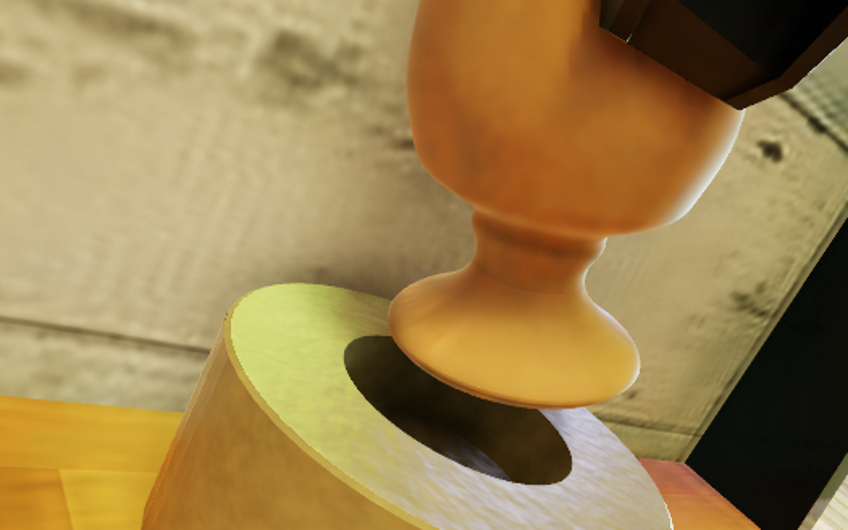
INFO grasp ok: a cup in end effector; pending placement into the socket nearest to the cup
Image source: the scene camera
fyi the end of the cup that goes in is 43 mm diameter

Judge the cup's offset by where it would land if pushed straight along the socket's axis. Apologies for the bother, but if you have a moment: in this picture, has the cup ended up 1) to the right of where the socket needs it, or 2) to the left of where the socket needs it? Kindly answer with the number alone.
1
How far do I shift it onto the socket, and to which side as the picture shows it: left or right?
2.7 mm to the left
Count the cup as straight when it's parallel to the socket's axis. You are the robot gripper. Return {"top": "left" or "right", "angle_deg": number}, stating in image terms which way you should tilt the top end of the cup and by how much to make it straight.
{"top": "right", "angle_deg": 14}
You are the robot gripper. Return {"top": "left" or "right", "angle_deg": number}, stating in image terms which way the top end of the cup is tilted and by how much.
{"top": "left", "angle_deg": 14}
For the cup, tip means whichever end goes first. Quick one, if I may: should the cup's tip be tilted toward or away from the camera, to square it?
Toward
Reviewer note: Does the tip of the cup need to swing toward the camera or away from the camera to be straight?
The tip needs to swing 12° toward the camera.
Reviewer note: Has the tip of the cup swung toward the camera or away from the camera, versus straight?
The tip has swung 12° away from the camera.
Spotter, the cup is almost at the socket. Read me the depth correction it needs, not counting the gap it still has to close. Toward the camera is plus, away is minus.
+1.9 mm
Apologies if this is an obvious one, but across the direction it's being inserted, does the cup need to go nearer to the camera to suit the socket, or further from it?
nearer
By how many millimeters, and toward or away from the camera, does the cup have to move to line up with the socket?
1.9 mm toward the camera.
